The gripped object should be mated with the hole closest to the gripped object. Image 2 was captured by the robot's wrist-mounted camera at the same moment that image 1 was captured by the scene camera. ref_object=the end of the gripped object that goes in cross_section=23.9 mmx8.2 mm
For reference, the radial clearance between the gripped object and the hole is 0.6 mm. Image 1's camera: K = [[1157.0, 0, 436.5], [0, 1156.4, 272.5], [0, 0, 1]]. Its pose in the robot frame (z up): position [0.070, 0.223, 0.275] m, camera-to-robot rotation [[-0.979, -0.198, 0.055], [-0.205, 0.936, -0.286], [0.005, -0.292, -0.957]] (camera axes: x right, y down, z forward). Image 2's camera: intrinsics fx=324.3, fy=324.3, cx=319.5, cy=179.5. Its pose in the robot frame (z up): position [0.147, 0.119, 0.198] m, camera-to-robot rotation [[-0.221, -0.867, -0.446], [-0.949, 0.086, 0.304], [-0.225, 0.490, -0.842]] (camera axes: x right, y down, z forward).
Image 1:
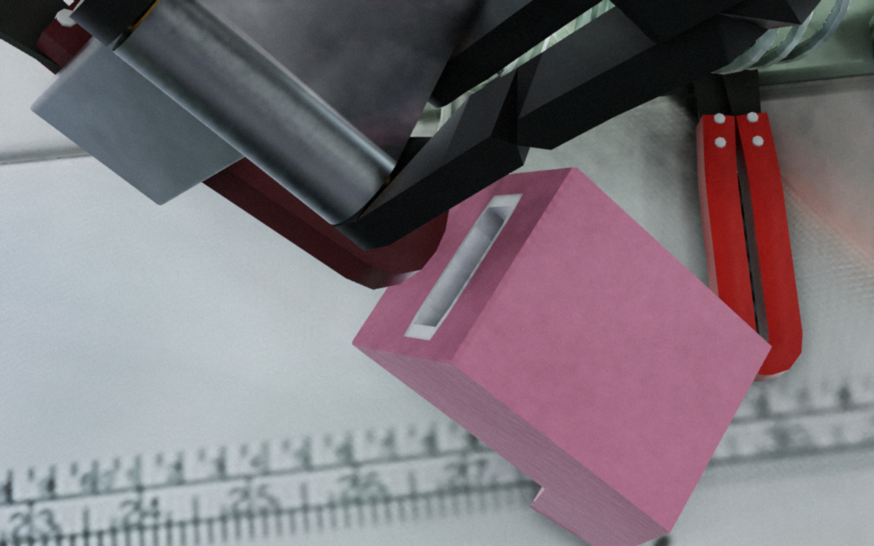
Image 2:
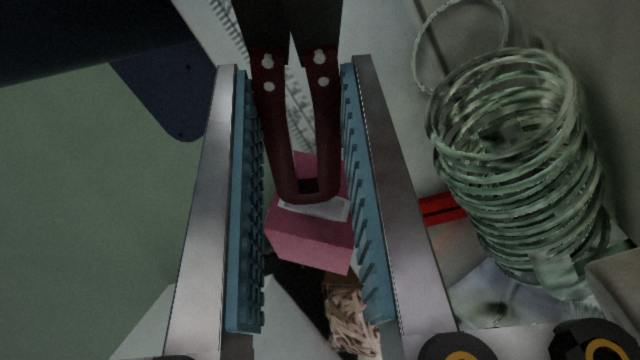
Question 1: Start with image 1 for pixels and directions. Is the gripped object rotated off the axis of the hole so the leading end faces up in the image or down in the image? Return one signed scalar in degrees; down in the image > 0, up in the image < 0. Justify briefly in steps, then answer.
Leading end at (429, 248)
10 mm back along its center line: (382, 215)
If it were straight, that would be at (386, 212)
The difference has a component of 4.7 px down in the image
At about 6.06 px/mm, that's 4.7 / 6.06 = 0.8 mm
Its back end leans asin(0.8 / 10) = 5° that way, so its leading end points up in the image
Answer: -5
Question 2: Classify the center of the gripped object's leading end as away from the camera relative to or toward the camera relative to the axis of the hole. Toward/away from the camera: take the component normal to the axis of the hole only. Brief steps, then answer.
Image 1: leading end at (429, 248), hole at (463, 265)
Image 2: leading end at (309, 196), hole at (314, 203)
Let g be the gap along the axis, d the offset away from image 1's camera, and s the offset downward in image 1
s ≈ 1.4 mm
In image 1 it looks 6.1 mm out along the axis: 0.92 g + 0.4 d = 6.1
In image 2 it looks -1.5 mm across the axis (right is positive): 0.6 d - 0.8 s = -1.5
Solving: g = 6.9 mm, d = -0.6 mm
Answer: Toward
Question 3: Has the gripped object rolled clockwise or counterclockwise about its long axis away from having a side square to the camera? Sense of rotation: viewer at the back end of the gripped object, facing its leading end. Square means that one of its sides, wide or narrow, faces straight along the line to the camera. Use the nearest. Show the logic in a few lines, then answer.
Across its leading end, its midline runs from (414, 282) to (444, 215)
Square to the camera, that would run from (404, 284) to (455, 211)
So it's rolled about 35° counterclockwise
Answer: Counterclockwise
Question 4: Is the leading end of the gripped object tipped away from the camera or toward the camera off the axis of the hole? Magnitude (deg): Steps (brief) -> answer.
If it were straight, the gripped object would be seen about 69° from end-on
It's seen about 75° from end-on
Its back end leans 75 - 69 = 6° away from the camera, so its leading end points toward the camera
Answer: 6° toward
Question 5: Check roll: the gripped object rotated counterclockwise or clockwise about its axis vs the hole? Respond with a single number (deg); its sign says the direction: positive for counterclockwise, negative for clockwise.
20
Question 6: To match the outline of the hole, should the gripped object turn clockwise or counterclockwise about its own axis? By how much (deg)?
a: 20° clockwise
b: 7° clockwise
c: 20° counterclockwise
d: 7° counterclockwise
a
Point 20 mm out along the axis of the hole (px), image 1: (376, 193)
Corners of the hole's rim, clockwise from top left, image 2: (289, 187), (345, 200), (340, 220), (283, 206)
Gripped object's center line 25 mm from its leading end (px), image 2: (305, 158)
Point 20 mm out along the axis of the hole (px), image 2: (312, 182)
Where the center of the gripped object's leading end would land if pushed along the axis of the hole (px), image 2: (310, 203)
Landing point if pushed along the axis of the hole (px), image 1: (459, 272)
